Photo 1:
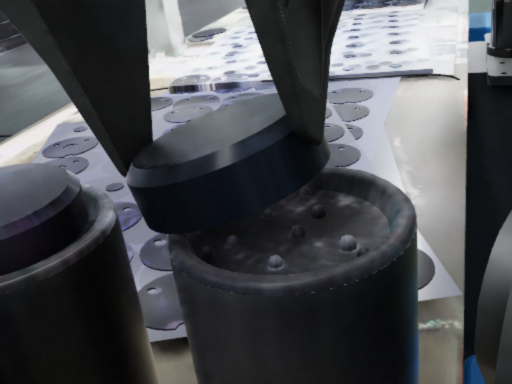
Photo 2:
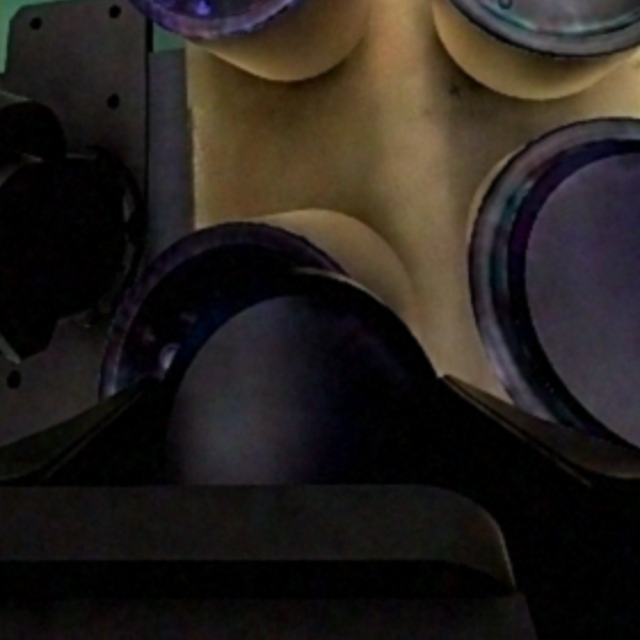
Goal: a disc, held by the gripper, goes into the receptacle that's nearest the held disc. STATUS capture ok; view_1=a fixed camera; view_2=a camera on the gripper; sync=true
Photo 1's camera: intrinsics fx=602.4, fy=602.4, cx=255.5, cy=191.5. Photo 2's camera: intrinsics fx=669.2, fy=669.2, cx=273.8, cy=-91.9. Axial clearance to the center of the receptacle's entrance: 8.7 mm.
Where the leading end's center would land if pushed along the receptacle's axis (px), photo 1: (241, 208)
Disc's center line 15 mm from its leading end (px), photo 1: (218, 136)
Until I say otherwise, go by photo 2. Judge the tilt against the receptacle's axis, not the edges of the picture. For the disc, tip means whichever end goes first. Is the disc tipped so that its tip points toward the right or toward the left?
Its tip points toward the left.
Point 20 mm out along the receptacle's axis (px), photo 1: (281, 150)
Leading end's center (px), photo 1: (237, 182)
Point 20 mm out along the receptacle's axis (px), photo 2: (209, 425)
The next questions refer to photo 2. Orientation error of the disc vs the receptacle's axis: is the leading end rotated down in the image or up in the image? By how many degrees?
Down, 1.1°
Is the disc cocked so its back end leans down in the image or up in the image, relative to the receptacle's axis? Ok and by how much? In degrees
Up, 1.1°
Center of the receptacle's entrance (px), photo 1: (288, 214)
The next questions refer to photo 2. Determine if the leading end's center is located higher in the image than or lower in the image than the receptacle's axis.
Lower
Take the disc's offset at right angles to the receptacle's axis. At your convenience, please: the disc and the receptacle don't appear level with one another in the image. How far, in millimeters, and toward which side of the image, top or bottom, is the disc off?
Toward the bottom, 1.7 mm
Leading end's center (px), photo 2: (299, 423)
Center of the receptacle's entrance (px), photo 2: (239, 396)
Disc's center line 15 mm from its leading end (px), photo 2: (301, 448)
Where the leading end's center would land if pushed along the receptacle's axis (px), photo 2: (307, 411)
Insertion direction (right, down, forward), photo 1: [0.13, 0.90, 0.42]
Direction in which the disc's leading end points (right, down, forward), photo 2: [0.00, 0.40, 0.92]
